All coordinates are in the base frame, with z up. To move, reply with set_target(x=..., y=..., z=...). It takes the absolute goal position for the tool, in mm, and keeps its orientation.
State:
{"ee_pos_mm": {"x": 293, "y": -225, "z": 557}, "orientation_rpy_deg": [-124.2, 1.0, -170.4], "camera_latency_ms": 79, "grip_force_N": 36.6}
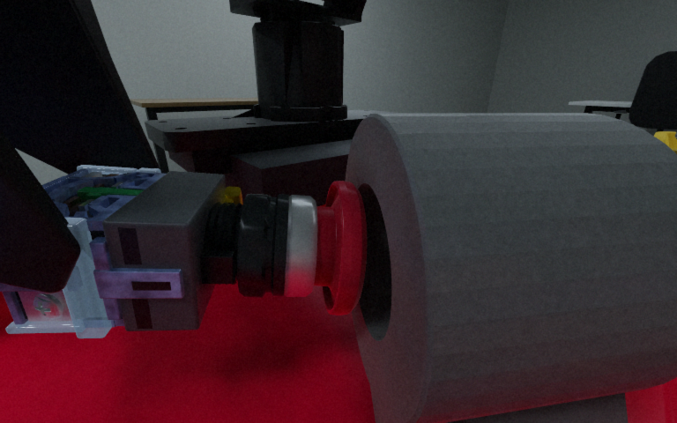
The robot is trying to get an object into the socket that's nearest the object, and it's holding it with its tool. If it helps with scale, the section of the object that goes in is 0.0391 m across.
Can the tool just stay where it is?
set_target(x=293, y=-225, z=557)
